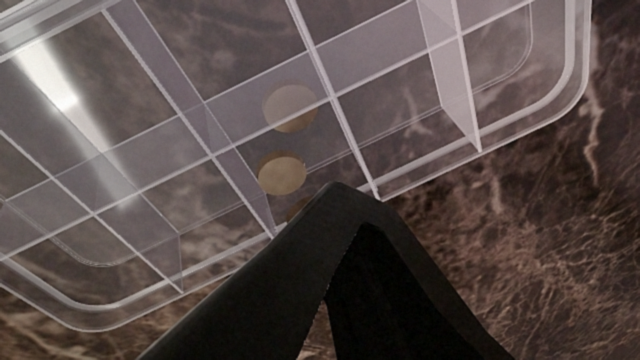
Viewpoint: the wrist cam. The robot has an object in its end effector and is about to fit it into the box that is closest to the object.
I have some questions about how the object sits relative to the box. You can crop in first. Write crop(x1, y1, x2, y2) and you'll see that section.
crop(170, 90, 430, 350)
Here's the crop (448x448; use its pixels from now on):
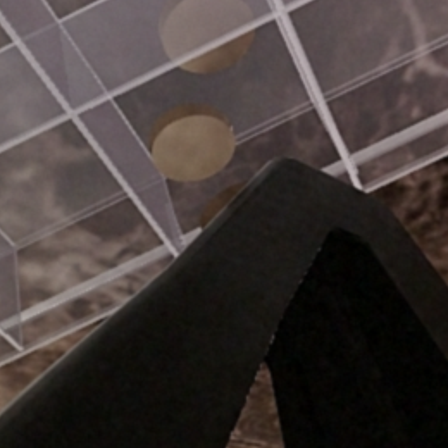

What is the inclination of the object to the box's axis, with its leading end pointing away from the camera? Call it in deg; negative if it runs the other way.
-4

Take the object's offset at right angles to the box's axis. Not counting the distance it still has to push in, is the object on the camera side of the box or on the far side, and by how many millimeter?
On the far side, 6.0 mm.

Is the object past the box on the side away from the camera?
Yes

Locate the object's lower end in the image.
(245, 205)

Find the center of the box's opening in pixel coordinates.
(231, 156)

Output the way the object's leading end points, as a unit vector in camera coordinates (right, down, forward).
[-0.26, -0.69, 0.68]

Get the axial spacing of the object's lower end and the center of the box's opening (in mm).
2.5 mm

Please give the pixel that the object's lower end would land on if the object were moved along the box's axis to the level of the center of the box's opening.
(240, 191)

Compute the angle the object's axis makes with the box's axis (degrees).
4 degrees
